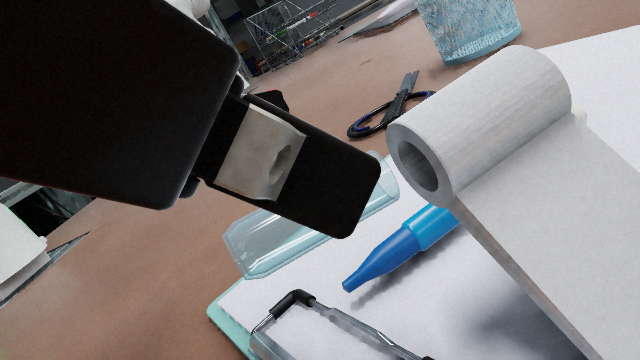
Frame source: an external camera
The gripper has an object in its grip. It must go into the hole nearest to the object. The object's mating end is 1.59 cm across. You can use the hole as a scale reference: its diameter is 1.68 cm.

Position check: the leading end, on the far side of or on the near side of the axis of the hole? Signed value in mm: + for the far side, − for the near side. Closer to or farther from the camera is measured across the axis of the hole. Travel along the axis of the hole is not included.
-1
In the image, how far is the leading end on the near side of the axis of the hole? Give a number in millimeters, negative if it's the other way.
1
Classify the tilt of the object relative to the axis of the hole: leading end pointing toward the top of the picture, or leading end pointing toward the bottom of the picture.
Down
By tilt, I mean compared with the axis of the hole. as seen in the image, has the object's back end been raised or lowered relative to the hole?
it's been raised.
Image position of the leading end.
(383, 175)
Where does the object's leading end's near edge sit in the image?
(391, 169)
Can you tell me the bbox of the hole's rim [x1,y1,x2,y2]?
[397, 140, 438, 191]
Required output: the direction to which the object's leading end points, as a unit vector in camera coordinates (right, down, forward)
[0.86, -0.46, 0.20]
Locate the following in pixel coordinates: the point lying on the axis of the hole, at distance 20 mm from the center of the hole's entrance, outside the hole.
(359, 206)
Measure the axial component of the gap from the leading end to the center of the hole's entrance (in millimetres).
10
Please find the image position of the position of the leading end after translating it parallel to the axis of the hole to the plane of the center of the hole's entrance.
(411, 156)
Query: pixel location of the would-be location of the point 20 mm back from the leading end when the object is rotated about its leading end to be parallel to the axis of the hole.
(323, 216)
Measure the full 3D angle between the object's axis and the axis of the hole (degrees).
5
